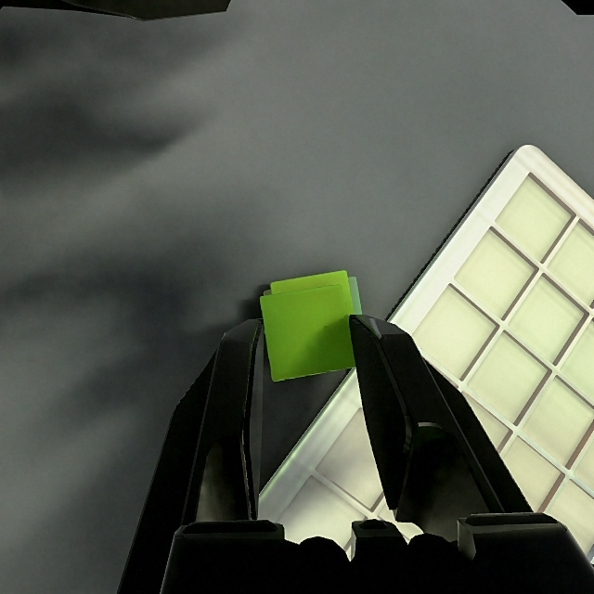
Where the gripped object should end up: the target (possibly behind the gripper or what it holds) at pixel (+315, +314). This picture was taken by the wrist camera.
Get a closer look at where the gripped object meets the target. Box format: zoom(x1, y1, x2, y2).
zoom(190, 210, 420, 440)
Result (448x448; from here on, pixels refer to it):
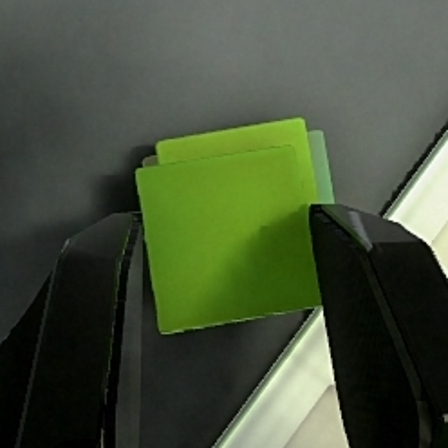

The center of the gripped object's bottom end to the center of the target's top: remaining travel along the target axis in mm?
Can't tell exactly from nearly end-on: roughly 4 to 17 mm. A side view would settle it.

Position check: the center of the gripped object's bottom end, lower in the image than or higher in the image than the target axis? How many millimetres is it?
lower, 5.5 mm

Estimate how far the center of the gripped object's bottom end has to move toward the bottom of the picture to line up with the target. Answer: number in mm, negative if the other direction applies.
-5.5
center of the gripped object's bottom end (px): (228, 238)

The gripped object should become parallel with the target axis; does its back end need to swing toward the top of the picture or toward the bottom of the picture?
down

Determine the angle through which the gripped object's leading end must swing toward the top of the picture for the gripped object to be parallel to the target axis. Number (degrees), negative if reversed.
16
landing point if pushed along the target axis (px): (221, 236)
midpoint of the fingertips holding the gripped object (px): (229, 226)

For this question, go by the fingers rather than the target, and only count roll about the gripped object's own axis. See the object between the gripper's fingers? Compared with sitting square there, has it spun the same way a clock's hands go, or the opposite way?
It has spun the opposite way to a clock's hands, by 9°.

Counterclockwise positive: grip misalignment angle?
+9°
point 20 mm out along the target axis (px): (273, 205)

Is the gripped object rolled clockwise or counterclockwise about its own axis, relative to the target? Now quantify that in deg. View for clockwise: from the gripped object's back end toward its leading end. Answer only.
clockwise, 2°

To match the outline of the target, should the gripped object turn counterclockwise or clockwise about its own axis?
counterclockwise
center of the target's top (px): (244, 204)
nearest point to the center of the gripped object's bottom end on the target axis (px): (253, 204)
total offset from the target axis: 6.9 mm
